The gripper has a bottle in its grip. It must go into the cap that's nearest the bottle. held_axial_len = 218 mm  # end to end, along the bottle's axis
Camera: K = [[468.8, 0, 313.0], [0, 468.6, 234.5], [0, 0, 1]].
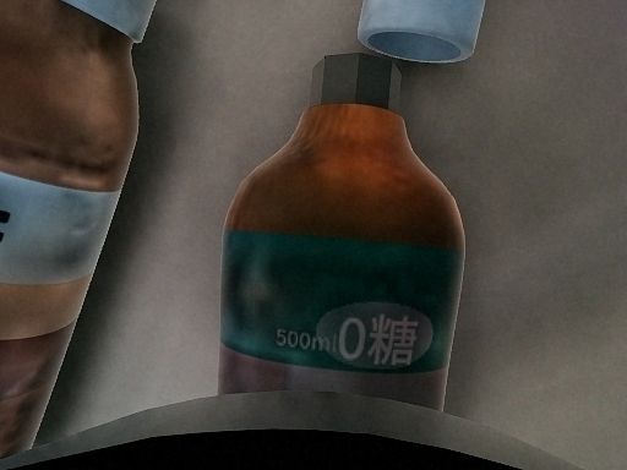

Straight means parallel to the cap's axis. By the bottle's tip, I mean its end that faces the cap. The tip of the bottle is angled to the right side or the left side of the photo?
It is angled to the left side.
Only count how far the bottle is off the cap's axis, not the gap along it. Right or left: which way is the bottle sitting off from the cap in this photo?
left
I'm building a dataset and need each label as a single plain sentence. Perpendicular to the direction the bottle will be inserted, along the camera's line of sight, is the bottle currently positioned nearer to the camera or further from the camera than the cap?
It is positioned further from the camera.
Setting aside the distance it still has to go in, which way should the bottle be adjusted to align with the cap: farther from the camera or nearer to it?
Nearer
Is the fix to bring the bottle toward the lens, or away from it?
Toward the lens, 8.3 mm.
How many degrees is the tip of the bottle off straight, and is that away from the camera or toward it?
10°, away from the camera
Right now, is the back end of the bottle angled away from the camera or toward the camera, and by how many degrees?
Toward the camera, 10 degrees
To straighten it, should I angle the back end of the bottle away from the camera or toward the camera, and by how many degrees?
Away from the camera, 10 degrees
